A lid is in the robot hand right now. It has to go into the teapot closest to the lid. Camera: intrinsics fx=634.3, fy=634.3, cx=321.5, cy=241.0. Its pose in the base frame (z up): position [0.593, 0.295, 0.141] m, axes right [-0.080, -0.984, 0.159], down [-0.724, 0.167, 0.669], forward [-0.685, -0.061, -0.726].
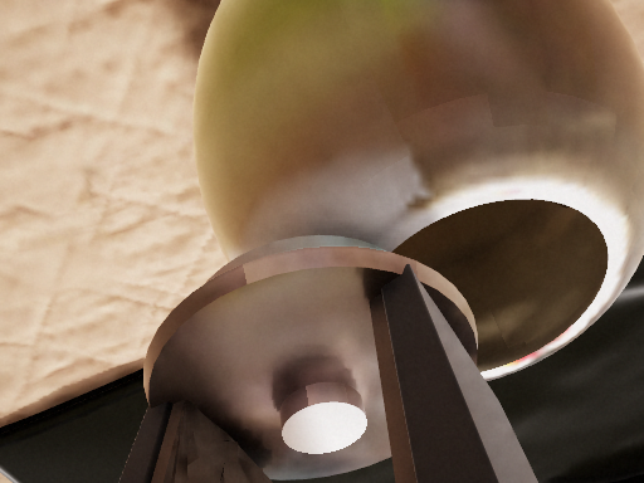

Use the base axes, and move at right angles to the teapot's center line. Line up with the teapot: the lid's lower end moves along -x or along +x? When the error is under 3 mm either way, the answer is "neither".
neither
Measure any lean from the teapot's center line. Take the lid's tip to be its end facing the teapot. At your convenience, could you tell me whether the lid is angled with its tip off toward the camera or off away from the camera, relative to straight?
Away
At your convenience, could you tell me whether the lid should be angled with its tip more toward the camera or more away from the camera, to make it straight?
Toward
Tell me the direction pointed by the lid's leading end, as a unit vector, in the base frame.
[-0.06, -0.01, -1.00]
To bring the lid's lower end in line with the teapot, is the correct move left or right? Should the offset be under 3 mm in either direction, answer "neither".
Right
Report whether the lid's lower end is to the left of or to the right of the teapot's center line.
Left
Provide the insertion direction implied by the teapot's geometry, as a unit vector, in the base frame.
[0.00, 0.00, -1.00]
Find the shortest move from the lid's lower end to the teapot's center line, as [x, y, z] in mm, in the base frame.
[-1.9, -27.3, 0.0]
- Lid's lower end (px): (307, 328)
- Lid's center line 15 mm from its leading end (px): (322, 412)
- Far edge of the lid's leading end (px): (338, 394)
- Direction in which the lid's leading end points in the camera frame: [-0.15, -0.63, 0.76]
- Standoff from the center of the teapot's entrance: 0.0011 m
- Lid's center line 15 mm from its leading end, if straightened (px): (323, 416)
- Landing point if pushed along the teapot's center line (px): (306, 322)
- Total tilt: 3°
